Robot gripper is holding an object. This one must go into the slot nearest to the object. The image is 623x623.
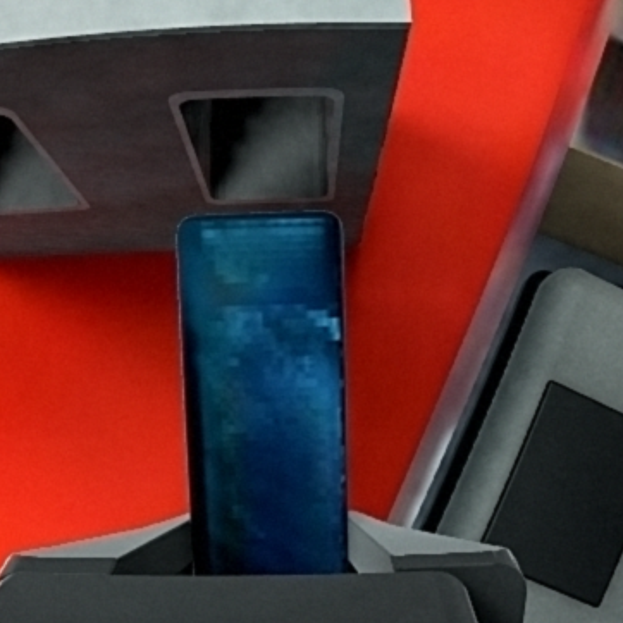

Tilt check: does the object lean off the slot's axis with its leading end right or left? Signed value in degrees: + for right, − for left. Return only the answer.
-1

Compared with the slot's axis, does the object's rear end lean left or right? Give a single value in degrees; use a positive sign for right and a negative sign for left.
+1

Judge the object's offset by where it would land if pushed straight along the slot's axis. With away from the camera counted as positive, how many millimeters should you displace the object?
12.6 mm

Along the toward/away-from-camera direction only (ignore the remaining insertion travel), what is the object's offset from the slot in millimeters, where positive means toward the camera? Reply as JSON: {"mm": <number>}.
{"mm": 12.6}

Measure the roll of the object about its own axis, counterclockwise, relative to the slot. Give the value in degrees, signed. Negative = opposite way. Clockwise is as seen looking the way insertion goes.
0

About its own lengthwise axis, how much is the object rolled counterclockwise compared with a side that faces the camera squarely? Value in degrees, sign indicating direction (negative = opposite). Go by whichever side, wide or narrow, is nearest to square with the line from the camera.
+2

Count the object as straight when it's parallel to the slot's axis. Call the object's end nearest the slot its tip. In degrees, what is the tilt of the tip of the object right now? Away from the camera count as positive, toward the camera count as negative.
-15°

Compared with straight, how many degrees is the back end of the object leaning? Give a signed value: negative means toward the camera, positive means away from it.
+15°
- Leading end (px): [264, 216]
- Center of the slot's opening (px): [263, 155]
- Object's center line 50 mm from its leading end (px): [271, 420]
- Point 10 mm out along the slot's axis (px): [264, 191]
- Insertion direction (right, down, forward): [-0.01, -0.99, 0.11]
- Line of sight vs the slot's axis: 69°
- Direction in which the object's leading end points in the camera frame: [-0.03, -0.99, -0.15]
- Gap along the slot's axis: 20.6 mm
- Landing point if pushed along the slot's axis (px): [263, 137]
